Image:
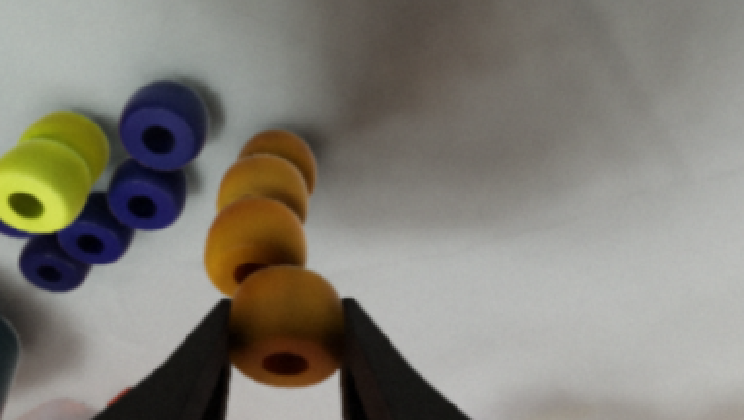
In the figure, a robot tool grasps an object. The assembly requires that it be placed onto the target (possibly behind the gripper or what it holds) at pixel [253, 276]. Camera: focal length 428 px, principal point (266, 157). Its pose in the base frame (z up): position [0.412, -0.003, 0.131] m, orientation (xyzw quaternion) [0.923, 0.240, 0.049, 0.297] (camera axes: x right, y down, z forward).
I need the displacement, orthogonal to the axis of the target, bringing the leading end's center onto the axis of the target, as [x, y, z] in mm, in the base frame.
[-8.7, -2.7, 0.0]
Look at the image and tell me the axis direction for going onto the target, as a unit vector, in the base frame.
[0.00, 0.00, -1.00]
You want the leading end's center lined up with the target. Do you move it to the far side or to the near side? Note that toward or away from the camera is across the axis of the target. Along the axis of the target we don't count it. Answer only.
near side
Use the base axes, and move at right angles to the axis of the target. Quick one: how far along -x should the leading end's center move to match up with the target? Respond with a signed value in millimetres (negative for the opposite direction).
9
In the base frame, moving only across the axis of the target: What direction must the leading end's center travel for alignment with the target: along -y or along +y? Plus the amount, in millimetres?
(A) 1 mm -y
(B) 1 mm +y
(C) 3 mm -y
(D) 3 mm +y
C
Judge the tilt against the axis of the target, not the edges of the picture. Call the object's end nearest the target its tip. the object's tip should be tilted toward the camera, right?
no
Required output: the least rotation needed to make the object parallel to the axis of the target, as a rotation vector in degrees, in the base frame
[-3, -1, 0]
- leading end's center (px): (287, 293)
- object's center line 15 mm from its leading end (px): (285, 349)
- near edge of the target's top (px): (254, 242)
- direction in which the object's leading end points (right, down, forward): [0.06, -0.62, 0.79]
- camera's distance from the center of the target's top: 11.8 cm
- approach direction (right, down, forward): [0.05, -0.57, 0.82]
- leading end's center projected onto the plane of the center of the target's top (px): (287, 282)
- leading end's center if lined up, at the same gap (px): (252, 287)
